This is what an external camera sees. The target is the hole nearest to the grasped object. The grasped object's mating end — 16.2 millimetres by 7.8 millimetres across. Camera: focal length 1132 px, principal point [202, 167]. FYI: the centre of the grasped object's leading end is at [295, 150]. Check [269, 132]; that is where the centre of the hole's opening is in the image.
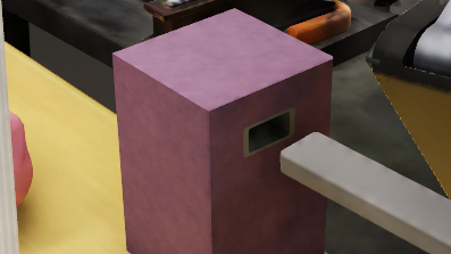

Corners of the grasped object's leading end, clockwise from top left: [277, 151], [311, 128], [311, 149], [278, 172]
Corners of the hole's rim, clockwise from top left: [248, 129], [290, 110], [289, 134], [248, 153]
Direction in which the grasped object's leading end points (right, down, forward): [-0.70, -0.41, 0.59]
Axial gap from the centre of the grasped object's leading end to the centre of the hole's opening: 10.4 mm
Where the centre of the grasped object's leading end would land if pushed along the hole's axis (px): [272, 136]
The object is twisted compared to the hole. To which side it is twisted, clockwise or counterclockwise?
Counterclockwise
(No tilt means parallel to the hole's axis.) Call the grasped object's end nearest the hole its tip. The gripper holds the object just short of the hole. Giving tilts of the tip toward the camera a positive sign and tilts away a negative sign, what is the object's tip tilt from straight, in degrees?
+5.5°
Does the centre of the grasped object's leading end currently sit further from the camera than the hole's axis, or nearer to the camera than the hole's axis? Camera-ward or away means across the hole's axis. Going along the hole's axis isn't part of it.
Further
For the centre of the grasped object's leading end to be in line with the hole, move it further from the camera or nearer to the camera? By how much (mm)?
Nearer, 2.4 mm
